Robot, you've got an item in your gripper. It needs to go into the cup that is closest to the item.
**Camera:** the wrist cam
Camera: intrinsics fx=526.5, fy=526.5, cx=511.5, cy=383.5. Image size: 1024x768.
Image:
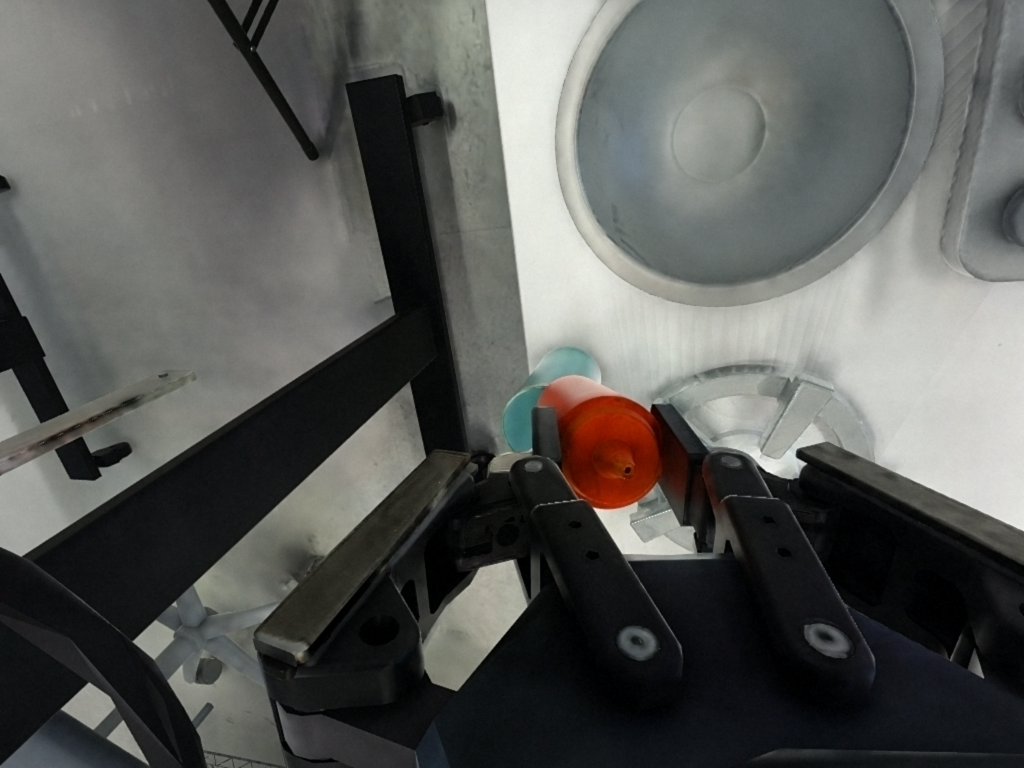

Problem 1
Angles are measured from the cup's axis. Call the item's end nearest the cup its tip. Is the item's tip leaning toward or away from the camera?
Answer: It's leaning away from the camera.
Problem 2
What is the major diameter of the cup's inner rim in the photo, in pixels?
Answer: 91 px
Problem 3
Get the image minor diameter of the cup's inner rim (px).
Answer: 77 px
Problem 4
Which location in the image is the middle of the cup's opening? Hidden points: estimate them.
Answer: [547, 429]
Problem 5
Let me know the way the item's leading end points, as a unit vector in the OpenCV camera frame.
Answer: [-0.01, -0.10, 1.00]
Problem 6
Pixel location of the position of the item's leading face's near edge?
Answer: [584, 376]
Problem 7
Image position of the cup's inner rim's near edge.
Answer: [561, 391]
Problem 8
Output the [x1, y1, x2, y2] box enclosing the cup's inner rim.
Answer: [503, 388, 592, 468]
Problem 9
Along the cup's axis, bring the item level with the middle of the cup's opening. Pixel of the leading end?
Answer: [576, 403]
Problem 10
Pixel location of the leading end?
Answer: [573, 412]
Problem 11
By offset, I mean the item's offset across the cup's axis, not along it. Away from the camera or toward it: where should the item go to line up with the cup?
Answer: Away from it
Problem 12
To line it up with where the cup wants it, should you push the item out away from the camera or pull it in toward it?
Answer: Push out
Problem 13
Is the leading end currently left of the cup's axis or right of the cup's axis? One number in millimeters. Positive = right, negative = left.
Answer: +8.6
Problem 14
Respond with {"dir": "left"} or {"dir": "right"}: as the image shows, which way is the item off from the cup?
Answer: {"dir": "right"}
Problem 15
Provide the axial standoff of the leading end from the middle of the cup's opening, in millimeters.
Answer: 8.5 mm
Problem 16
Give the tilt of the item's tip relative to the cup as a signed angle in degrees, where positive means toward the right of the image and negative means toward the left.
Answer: -9°
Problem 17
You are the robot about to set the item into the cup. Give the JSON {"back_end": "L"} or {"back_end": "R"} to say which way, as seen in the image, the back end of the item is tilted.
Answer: {"back_end": "R"}
